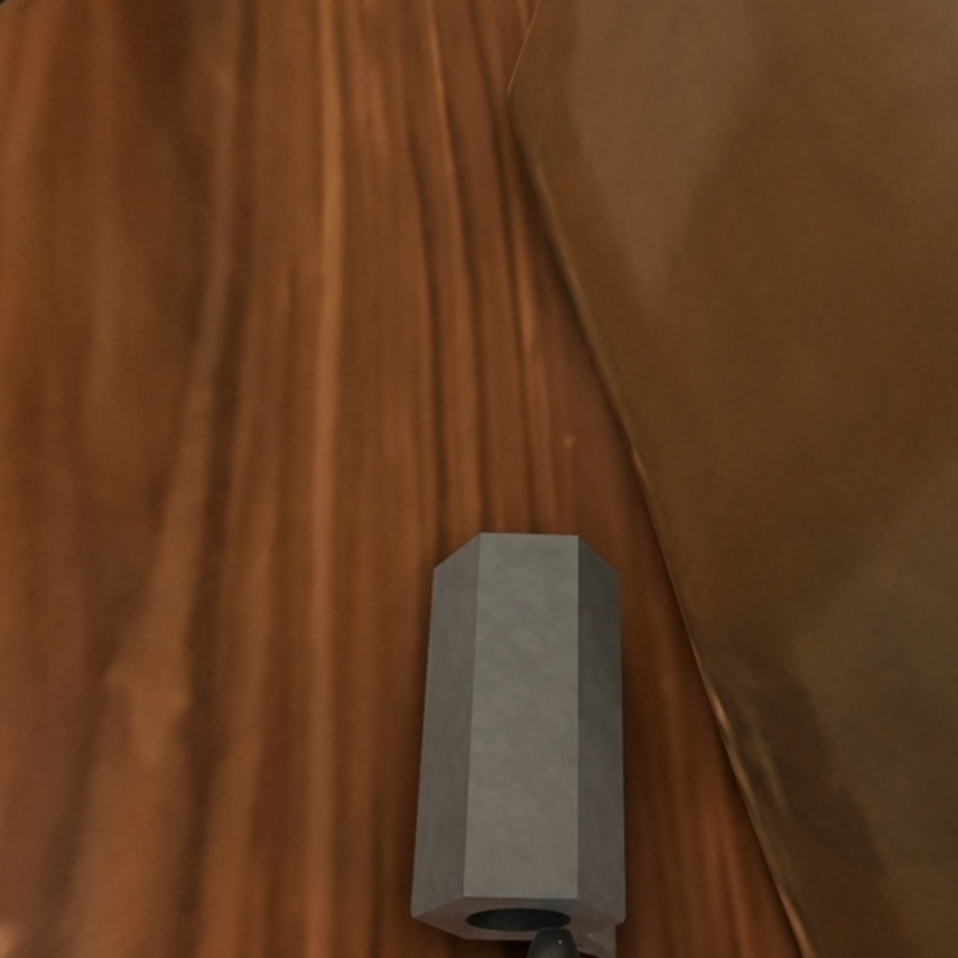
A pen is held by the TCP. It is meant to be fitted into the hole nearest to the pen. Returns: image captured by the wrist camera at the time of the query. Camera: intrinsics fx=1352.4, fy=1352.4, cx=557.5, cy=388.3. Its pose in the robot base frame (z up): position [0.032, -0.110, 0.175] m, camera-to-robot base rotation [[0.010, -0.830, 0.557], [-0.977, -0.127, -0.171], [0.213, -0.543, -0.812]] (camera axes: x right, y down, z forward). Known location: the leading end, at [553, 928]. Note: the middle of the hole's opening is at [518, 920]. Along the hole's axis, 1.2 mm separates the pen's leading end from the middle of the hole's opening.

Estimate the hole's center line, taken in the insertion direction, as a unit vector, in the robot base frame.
[1.00, 0.00, 0.00]
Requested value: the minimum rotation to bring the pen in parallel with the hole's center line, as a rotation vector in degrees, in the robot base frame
[0, 13, -3]
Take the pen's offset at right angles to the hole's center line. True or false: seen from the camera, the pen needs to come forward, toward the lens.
False
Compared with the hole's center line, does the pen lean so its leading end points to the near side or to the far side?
near side
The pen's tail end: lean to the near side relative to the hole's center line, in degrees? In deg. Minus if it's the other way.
-13.7
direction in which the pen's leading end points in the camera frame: [0.01, -0.94, 0.35]
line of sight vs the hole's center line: 77.6 degrees
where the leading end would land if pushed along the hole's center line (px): [554, 917]
